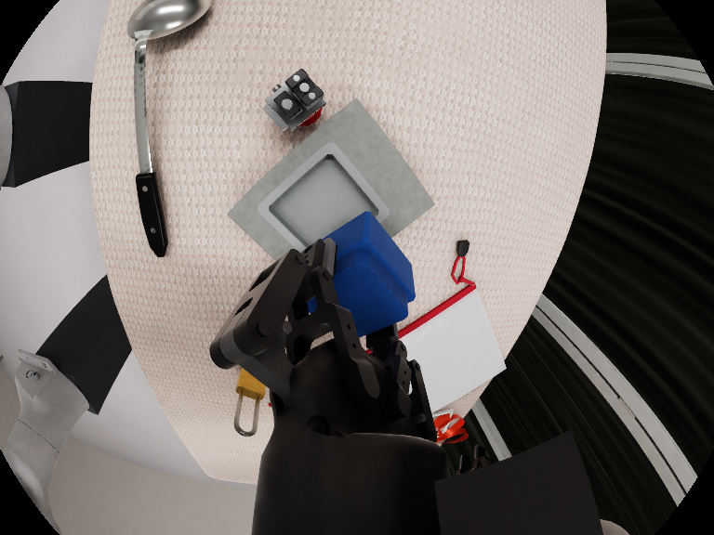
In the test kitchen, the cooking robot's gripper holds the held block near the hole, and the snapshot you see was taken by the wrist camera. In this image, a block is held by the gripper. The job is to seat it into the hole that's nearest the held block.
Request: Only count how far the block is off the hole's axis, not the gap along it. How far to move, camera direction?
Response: 39 mm toward the camera.
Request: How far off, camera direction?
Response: 39 mm too far from the camera.
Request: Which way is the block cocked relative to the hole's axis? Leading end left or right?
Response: Right
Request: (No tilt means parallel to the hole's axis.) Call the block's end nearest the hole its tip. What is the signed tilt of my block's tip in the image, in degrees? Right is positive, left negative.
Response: 14°
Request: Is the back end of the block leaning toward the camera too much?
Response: No
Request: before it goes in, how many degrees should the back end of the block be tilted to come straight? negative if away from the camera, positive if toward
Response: +8°
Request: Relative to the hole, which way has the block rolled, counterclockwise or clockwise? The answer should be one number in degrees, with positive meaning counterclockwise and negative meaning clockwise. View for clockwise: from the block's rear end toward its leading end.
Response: -1
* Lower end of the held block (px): (358, 257)
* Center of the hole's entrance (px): (324, 209)
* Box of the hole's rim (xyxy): [266, 152, 380, 261]
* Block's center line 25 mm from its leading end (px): (356, 279)
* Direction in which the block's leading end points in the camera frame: [0.08, -0.62, 0.78]
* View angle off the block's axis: 37°
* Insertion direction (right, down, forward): [-0.14, -0.47, 0.87]
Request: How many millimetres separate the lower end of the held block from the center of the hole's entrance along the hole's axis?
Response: Unclear from this far: roughly 9 to 31 mm. A closer look would settle it.
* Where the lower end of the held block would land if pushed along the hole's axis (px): (355, 248)
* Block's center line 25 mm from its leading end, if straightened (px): (364, 274)
